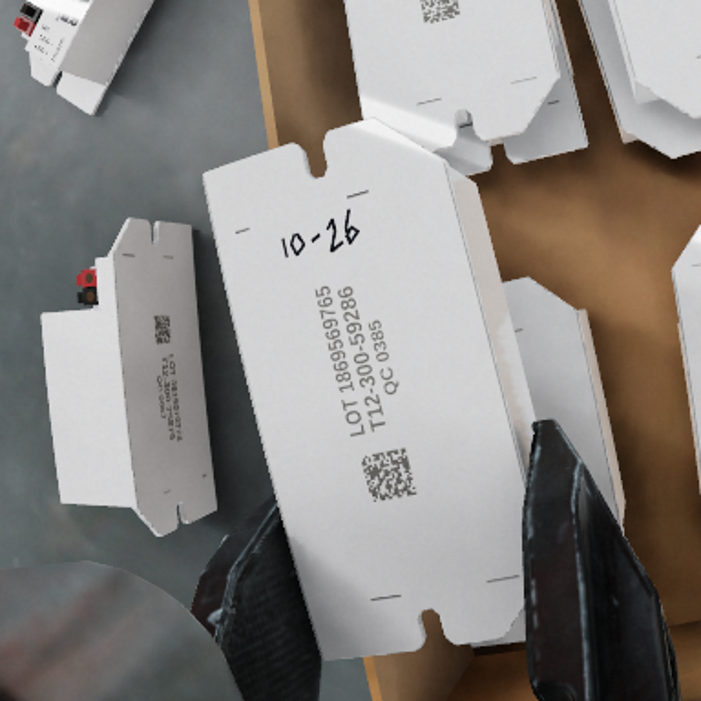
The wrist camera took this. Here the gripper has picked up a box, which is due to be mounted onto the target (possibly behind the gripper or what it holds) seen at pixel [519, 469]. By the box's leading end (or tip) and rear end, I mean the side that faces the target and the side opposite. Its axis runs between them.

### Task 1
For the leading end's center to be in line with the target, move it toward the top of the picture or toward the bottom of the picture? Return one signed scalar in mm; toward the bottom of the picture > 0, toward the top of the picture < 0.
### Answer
24.2

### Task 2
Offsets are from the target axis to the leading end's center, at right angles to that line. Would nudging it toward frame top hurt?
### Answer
Yes

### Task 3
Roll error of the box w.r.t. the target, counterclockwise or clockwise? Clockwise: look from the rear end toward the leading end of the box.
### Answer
Counterclockwise

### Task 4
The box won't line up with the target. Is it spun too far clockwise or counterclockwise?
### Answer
It's spun 2° too far counterclockwise.

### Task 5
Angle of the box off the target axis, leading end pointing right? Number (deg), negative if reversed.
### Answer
-1

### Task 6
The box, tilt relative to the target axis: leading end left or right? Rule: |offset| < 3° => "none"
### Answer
none

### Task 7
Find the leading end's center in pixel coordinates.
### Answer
(414, 379)

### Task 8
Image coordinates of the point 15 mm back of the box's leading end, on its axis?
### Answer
(390, 389)

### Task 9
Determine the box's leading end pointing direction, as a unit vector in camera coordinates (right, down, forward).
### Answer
[0.24, 0.05, 0.97]

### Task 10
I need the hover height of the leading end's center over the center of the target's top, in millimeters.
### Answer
37.2

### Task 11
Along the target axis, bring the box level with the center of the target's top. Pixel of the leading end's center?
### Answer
(458, 360)

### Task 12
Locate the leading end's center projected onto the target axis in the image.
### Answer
(488, 513)

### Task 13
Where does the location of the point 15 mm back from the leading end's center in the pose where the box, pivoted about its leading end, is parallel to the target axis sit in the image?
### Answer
(389, 389)
